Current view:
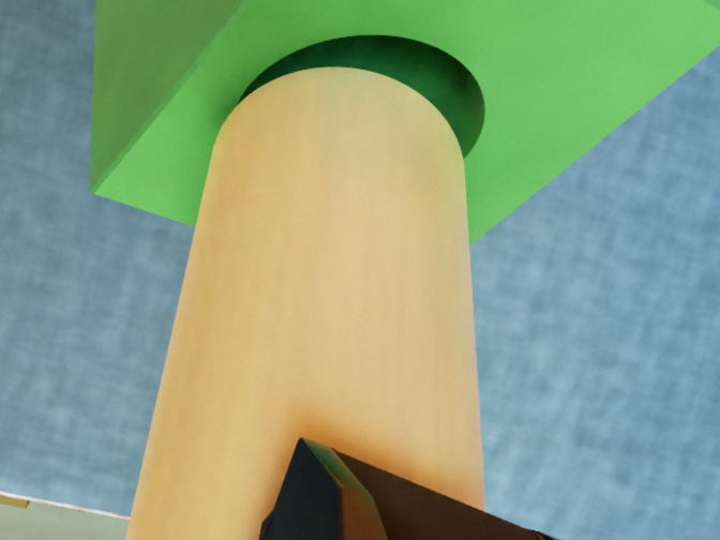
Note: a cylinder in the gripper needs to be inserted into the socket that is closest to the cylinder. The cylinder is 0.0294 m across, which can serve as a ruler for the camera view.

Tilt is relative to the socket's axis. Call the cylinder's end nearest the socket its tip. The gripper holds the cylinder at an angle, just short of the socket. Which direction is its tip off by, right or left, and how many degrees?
Right, 6 degrees

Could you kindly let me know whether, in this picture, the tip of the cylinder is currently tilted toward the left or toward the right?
The tip is tilted toward the right.

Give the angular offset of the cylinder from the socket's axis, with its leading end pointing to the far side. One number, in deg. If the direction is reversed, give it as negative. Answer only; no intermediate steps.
17

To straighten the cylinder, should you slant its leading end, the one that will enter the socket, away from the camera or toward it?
toward

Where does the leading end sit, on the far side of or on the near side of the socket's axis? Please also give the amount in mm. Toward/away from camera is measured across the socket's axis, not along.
far side, 0.1 mm

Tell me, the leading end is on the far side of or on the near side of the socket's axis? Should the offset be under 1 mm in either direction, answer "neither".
neither

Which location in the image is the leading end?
(337, 177)

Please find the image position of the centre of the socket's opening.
(358, 127)

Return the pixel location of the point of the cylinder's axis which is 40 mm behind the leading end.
(317, 429)

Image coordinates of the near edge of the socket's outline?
(348, 36)

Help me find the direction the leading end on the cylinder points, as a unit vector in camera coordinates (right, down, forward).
[0.05, -0.63, 0.78]

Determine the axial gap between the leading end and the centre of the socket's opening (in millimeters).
7.1 mm

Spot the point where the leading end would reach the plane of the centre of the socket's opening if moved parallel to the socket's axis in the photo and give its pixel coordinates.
(332, 131)
